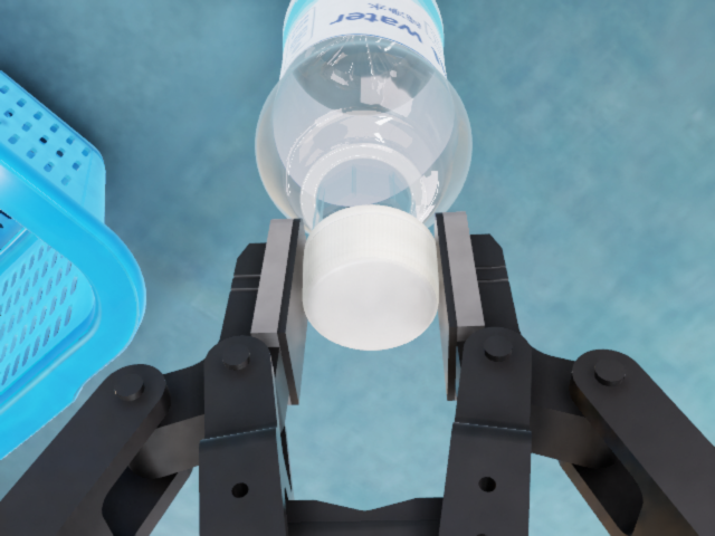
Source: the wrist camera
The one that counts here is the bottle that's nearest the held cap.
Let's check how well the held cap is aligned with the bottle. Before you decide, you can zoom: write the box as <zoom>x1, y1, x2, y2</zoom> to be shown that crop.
<zoom>260, 170, 450, 360</zoom>
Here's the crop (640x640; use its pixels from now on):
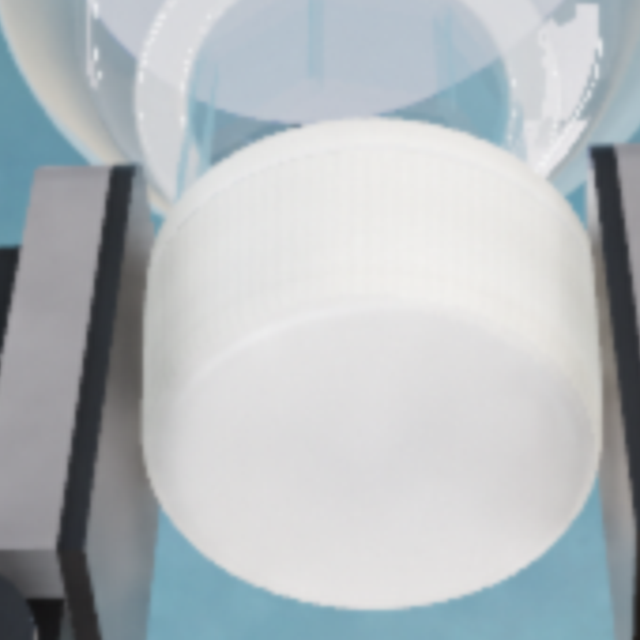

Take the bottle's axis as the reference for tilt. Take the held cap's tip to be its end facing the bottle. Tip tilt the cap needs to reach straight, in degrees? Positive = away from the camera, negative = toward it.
+7°

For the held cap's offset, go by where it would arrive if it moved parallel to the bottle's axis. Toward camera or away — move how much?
2.6 mm toward the camera.

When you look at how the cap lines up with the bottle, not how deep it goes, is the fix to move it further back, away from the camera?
No

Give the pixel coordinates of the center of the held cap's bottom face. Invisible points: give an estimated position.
(372, 292)

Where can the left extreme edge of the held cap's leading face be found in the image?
(147, 292)

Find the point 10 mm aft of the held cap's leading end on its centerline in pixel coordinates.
(371, 393)

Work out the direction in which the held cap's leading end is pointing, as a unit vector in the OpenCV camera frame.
[0.02, -0.68, 0.74]

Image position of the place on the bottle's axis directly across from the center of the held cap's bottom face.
(349, 260)

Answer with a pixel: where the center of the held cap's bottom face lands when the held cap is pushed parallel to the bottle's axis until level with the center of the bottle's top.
(372, 266)
